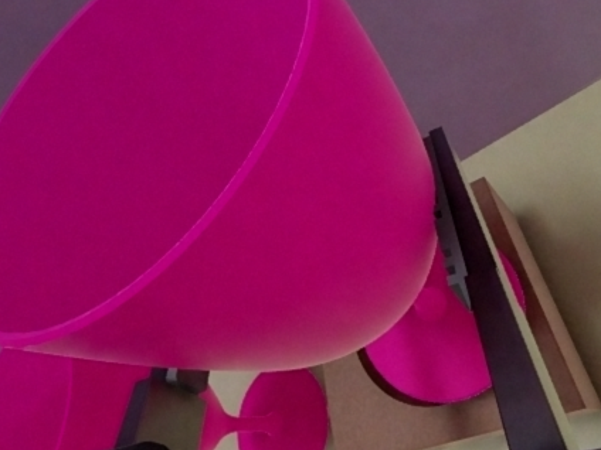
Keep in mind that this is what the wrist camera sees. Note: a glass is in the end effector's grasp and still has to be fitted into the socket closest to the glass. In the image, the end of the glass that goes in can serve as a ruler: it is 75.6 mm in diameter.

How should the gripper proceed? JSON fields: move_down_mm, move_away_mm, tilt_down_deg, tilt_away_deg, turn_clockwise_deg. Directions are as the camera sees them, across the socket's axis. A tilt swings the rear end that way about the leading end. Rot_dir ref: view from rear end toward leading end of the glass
{"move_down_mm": 6.6, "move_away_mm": 11.1, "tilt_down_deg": 3, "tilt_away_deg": 3, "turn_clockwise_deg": 0}
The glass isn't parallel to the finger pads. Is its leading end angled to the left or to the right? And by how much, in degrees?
0°
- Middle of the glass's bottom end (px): x=435, y=307
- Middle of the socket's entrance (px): x=420, y=316
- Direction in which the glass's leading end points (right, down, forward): [0.47, 0.45, 0.76]
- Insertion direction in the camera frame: [0.53, 0.41, 0.74]
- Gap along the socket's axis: 11.8 mm
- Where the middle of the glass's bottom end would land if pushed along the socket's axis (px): x=445, y=312
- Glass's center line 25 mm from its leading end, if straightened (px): x=412, y=296
